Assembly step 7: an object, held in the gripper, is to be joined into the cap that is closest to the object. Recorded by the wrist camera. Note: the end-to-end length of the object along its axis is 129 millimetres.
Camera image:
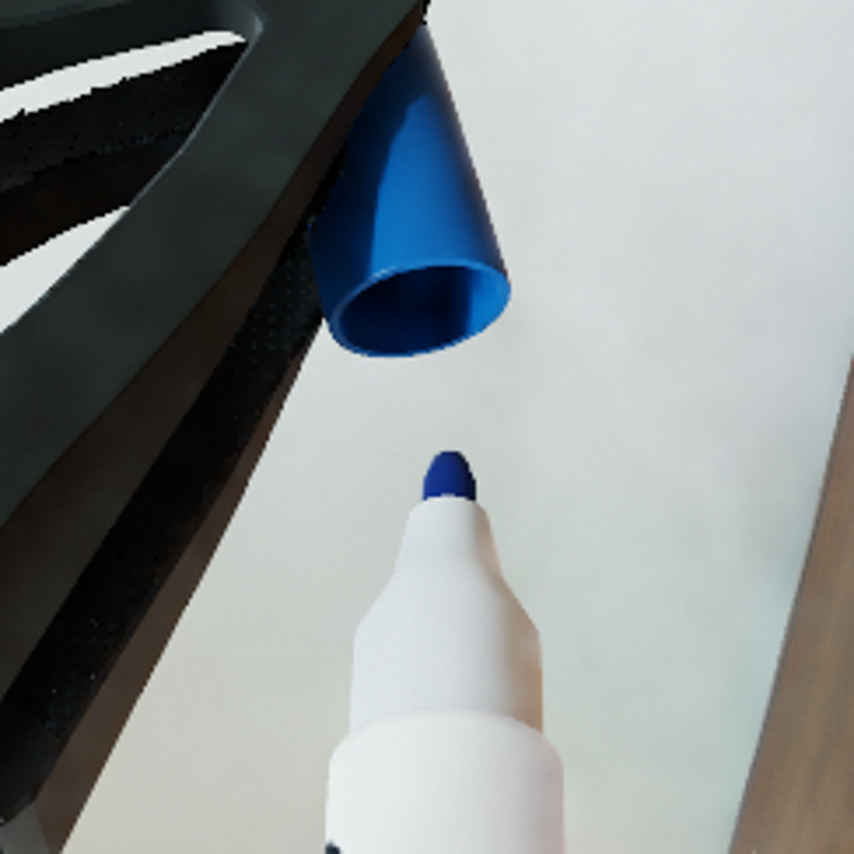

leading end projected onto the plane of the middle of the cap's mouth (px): [398, 261]
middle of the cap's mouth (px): [420, 310]
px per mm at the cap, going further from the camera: 6.0
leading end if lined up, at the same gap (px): [469, 497]
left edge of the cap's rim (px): [339, 331]
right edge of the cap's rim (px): [501, 290]
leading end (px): [449, 454]
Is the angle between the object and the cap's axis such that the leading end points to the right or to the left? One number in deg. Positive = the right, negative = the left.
11
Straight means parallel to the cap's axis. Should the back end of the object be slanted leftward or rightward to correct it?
It should be slanted rightward.
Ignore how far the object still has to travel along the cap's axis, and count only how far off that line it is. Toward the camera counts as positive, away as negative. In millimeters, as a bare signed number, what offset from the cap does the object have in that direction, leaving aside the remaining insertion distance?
8.4
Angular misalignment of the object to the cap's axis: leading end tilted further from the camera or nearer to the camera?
further
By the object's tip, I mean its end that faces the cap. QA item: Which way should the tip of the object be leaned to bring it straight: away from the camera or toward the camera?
The tip should be leaned 17° toward the camera.
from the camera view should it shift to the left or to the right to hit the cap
to the right
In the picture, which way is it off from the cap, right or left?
left
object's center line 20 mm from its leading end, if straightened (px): [512, 702]
